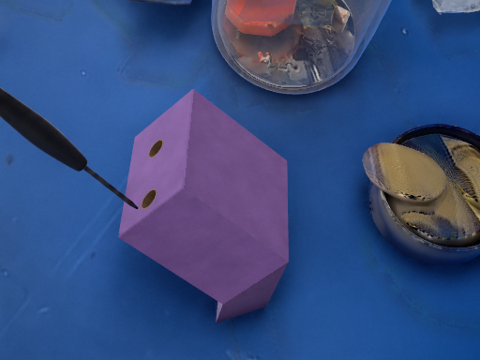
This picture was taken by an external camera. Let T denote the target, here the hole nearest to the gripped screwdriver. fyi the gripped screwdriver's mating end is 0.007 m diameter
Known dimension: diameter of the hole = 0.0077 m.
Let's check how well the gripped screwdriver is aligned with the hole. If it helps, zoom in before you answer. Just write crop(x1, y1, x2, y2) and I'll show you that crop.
crop(50, 140, 170, 260)
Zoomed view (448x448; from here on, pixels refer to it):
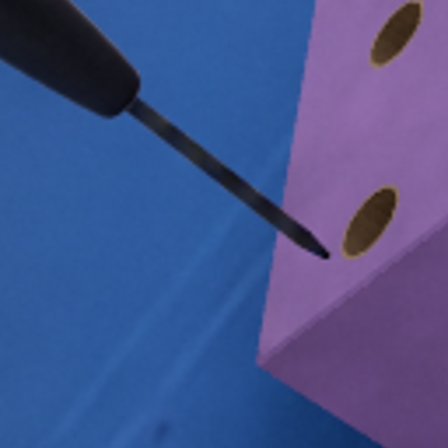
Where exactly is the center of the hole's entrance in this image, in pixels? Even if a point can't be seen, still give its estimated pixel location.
(370, 222)
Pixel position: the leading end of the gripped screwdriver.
(328, 257)
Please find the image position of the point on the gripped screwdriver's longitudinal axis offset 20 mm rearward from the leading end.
(168, 132)
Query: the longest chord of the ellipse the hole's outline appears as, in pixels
79
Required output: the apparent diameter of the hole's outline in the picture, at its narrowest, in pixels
32
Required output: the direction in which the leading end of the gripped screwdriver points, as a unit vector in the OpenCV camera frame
[0.69, 0.59, 0.42]
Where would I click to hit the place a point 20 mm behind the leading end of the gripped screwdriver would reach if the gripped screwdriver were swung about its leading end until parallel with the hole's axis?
(161, 146)
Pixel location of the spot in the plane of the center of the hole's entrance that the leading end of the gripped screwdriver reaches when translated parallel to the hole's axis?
(359, 278)
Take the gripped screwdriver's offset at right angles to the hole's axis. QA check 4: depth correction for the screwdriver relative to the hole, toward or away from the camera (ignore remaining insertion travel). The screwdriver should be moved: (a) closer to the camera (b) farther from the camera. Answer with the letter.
b
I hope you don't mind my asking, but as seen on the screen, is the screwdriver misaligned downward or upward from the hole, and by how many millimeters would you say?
Downward, 5.0 mm
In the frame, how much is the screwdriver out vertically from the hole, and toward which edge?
5.0 mm, toward the bottom edge
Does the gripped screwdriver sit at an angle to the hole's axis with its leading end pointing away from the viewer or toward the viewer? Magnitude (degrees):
2° toward
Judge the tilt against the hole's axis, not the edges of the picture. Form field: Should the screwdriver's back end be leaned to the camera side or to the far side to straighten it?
The back end should be leaned 2° to the camera side.
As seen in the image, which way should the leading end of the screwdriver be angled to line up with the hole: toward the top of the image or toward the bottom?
top
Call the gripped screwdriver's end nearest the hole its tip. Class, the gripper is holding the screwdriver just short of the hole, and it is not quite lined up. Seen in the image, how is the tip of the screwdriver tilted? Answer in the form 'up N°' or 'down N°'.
down 4°
